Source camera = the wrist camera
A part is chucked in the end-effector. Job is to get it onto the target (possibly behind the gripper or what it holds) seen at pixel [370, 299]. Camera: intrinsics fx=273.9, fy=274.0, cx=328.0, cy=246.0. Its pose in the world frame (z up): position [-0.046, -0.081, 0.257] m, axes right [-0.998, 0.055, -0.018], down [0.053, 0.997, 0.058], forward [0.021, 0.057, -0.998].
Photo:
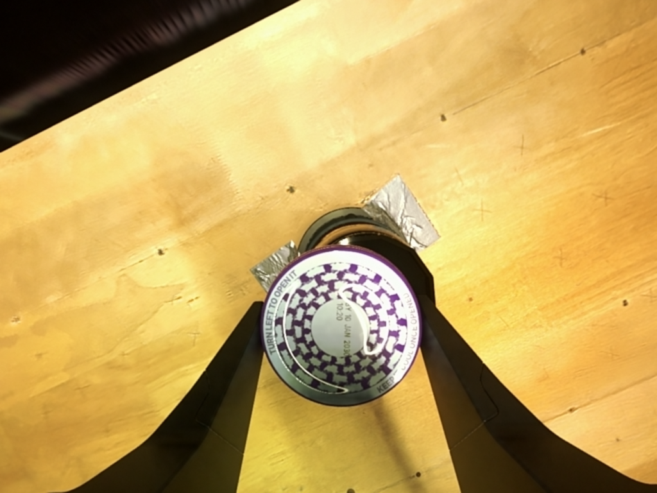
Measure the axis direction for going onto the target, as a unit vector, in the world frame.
[0.00, 0.00, -1.00]
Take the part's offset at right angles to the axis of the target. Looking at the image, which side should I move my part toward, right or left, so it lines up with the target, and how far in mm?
Right, 16 mm
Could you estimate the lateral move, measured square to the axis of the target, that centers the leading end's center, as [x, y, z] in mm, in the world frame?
[-14.6, -7.2, 0.0]
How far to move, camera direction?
4 mm toward the camera.
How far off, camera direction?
4 mm too far from the camera.
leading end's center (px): (340, 322)
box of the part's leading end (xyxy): [262, 244, 419, 399]
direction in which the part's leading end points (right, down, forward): [0.03, -0.03, 1.00]
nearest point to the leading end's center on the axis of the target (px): (373, 304)
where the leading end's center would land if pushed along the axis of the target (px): (339, 316)
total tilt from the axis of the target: 1.4°
